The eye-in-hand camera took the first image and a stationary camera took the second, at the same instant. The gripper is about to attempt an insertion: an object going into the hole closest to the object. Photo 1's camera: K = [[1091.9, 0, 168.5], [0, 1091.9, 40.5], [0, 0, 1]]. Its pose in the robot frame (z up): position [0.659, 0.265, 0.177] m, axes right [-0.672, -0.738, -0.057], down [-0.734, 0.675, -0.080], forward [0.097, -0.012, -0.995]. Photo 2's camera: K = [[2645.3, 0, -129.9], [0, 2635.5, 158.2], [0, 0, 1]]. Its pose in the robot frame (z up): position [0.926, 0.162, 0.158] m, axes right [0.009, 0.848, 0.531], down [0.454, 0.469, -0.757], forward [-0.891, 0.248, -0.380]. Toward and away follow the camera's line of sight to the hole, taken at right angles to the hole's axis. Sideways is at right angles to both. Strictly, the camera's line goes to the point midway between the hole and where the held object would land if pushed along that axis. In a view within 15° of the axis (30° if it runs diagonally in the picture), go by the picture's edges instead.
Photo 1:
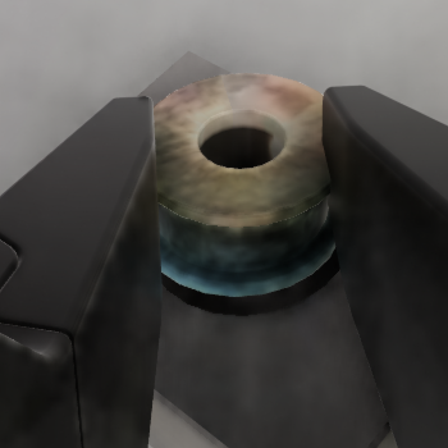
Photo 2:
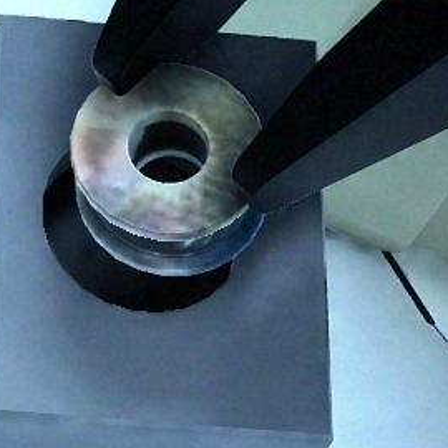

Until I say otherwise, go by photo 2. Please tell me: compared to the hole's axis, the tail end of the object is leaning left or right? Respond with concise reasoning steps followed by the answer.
Leading end at x=170, y=190
10 mm back along its center line: x=176, y=152
If it were straight, that would be at x=188, y=152
The difference has a component of 11.5 px left
At about 8.81 px/mm, that's 11.5 / 8.81 = 1.3 mm
Its tail end leans asin(1.3 / 10) = 7° that way, so its leading end points right
Final answer: Left
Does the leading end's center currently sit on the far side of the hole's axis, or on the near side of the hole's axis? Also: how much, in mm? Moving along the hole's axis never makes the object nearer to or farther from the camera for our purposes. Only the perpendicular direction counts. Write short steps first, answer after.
Photo 2: leading end at x=170, y=190, hole at x=143, y=218
Photo 1: leading end at x=239, y=217, hole at x=248, y=224
Let g be the gap along the axis, d the offset away from photo 2's camera, and s the offset to the right in photo 2
s ≈ 1.6 mm
In photo 2 it looks 4.3 mm out along the axis: 0.46 g + 0.89 d = 4.3
In photo 1 it looks 0.9 mm out along the axis: 0.62 g - 0.75 d - 0.23 s = 0.9
Solving: g = 4.9 mm, d = 2.3 mm
Final answer: 2.3 mm to the far side
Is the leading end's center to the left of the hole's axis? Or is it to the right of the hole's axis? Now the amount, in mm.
1.6 mm right
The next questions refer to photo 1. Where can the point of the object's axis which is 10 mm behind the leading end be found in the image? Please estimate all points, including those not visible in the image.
x=235, y=150
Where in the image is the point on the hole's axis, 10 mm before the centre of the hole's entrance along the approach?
x=236, y=167
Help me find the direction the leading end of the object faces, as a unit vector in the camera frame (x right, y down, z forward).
[0.09, 0.80, 0.59]
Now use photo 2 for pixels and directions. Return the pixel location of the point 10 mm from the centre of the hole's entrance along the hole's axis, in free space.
x=159, y=181
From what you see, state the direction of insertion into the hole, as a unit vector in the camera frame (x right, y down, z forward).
[-0.10, 0.44, 0.89]
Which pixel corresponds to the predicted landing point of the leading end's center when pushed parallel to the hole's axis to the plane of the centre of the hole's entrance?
x=162, y=208
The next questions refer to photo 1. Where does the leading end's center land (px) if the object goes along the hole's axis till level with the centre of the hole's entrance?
x=246, y=244
